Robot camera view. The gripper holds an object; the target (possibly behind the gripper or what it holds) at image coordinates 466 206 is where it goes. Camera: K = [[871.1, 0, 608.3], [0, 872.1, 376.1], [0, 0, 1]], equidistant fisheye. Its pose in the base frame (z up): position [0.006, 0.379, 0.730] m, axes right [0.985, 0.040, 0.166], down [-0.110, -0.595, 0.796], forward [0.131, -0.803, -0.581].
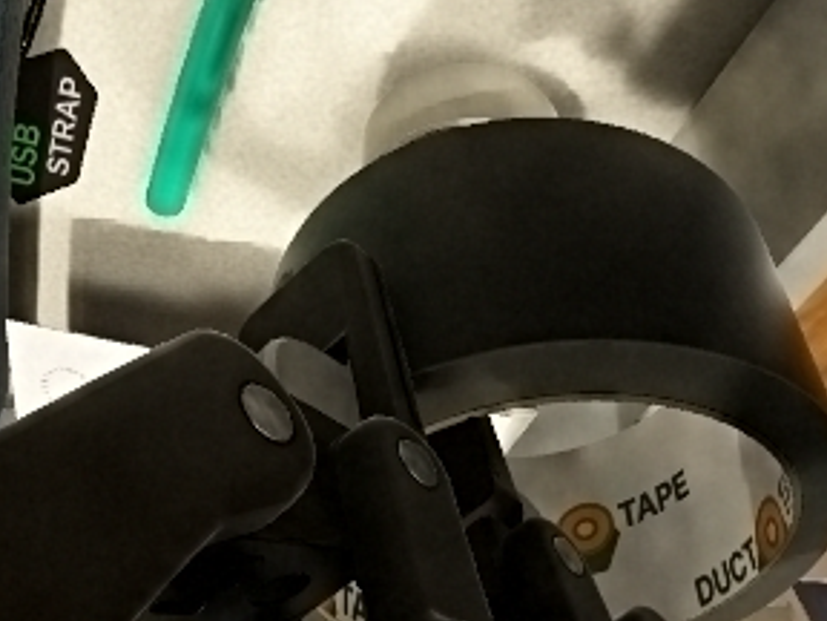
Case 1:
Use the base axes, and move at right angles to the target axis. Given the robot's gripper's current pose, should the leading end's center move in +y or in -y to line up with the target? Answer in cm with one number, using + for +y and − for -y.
-0.29

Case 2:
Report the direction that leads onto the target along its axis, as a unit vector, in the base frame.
[0.00, 0.00, -1.00]

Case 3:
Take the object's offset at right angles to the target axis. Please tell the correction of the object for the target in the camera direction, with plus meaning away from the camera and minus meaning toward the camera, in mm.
+2.7 mm

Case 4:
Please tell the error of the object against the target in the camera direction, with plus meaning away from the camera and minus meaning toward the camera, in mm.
-2.7 mm

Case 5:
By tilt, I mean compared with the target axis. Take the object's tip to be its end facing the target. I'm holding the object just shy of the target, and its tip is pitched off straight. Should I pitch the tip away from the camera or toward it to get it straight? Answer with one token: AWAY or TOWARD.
TOWARD

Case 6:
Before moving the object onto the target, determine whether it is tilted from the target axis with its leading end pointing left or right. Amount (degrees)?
1.1 deg right

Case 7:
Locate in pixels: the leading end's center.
[524, 334]

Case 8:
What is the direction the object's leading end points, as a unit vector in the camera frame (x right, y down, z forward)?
[-0.15, -0.75, 0.64]

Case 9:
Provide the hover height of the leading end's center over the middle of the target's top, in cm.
4.07

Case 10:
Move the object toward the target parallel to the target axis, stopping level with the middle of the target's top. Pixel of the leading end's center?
[505, 193]

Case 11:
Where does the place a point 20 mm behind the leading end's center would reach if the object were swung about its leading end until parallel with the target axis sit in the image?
[536, 421]
